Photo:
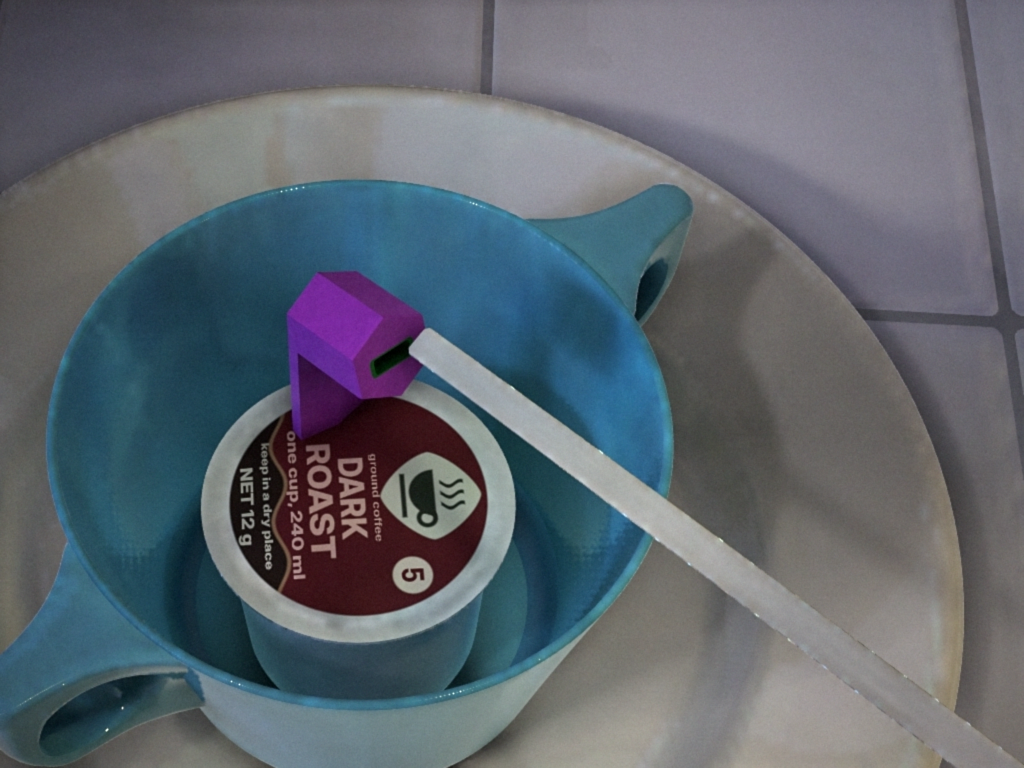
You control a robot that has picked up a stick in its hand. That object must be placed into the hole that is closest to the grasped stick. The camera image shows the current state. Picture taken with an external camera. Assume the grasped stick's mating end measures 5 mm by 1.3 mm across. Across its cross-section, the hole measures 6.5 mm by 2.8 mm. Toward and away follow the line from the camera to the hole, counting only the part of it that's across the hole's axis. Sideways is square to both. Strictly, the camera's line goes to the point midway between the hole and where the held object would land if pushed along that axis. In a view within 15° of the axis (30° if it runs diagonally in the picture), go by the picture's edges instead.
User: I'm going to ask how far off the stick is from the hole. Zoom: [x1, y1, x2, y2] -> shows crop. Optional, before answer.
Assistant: [350, 220, 590, 460]
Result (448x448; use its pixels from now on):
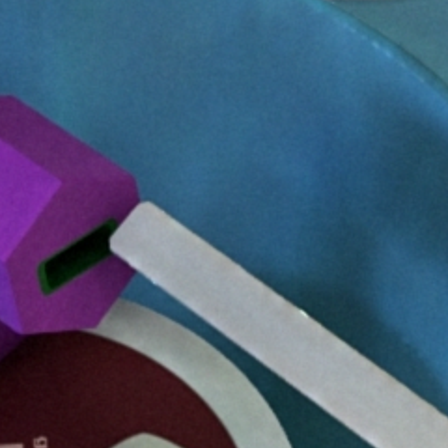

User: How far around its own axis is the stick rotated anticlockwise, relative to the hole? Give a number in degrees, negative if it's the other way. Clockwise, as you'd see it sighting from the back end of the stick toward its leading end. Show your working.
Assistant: Across its leading end, its midline runs from (108, 248) to (148, 200)
Matched to the hole, that would run from (103, 239) to (153, 209)
So it's rolled about 27° anticlockwise
Answer: +27

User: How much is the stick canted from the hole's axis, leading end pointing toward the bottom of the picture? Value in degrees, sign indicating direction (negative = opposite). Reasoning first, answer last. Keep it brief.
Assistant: Leading end at (128, 224)
20 mm back along its center line: (288, 345)
If it were straight, that would be at (293, 337)
The difference has a component of 9.9 px toward the bottom of the picture
At about 13.49 px/mm, that's 9.9 / 13.49 = 0.7 mm
Its back end leans asin(0.7 / 20) = 2° that way, so its leading end points toward the top of the picture
Answer: -2

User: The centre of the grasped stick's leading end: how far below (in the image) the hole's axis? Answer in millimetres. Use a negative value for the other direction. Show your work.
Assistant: Leading end at (128, 224), hole at (79, 256)
Gap along the axis ≈ 2.6 mm
Pushed straight in, it lands at (108, 210)
Its miss has a component of 54.2 px toward the top of the picture
Scale that way ≈ 12.82 px/mm
Offset = 54.2 / 12.82 = 4.2 mm
Answer: -4.2

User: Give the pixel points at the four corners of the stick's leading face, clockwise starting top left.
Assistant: (144, 196), (152, 204), (112, 252), (104, 245)

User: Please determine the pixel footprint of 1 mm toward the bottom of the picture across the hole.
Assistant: 12.8
